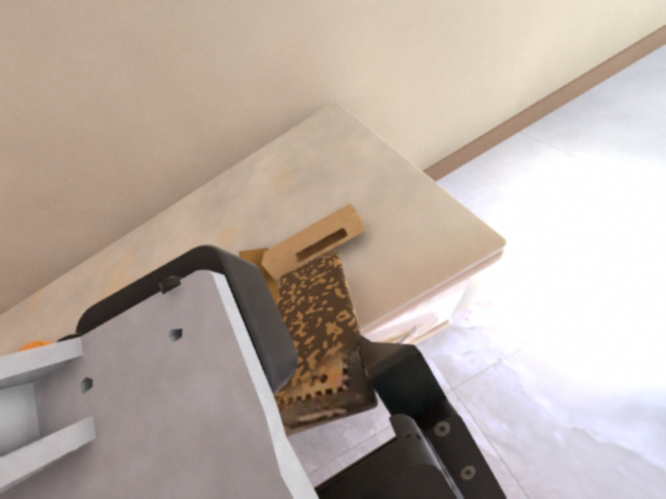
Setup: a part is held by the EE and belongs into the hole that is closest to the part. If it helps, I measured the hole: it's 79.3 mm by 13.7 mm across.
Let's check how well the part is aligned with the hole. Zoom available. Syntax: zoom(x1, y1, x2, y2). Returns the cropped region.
zoom(110, 219, 390, 499)
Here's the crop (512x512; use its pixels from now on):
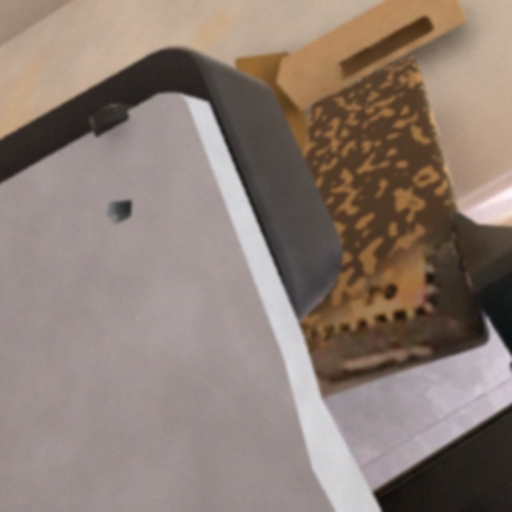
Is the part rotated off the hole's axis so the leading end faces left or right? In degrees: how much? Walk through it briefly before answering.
Leading end at (364, 84)
50 mm back along its center line: (367, 139)
If it were straight, that would be at (371, 131)
The difference has a component of 5.7 px left
At about 1.84 px/mm, that's 5.7 / 1.84 = 3.1 mm
Its tail end leans asin(3.1 / 50) = 4° that way, so its leading end points right
Answer: 4° right
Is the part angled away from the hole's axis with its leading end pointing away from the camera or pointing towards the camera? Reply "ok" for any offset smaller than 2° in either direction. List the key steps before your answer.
Leading end at (364, 84)
50 mm back along its center line: (367, 139)
If it were straight, that would be at (371, 131)
The difference has a component of 7.2 px away from the camera
At about 1.46 px/mm, that's 7.2 / 1.46 = 4.9 mm
Its tail end leans asin(4.9 / 50) = 6° that way, so its leading end points towards the camera
Answer: towards
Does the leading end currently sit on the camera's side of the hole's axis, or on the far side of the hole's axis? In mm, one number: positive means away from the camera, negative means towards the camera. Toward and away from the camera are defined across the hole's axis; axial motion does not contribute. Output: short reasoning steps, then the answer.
Leading end at (364, 84), hole at (382, 48)
Gap along the axis ≈ 29.3 mm
Pushed straight in, it lands at (361, 63)
Its miss has a component of 10.8 px away from the camera
Scale that way ≈ 1.24 px/mm
Offset = 10.8 / 1.24 = 8.7 mm
Answer: 8.7
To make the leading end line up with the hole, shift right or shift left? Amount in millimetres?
16.6 mm right
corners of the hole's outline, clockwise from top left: (329, 68), (427, 13), (435, 29), (339, 82)
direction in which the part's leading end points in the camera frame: [-0.12, -0.54, 0.83]
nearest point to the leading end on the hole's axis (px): (387, 68)
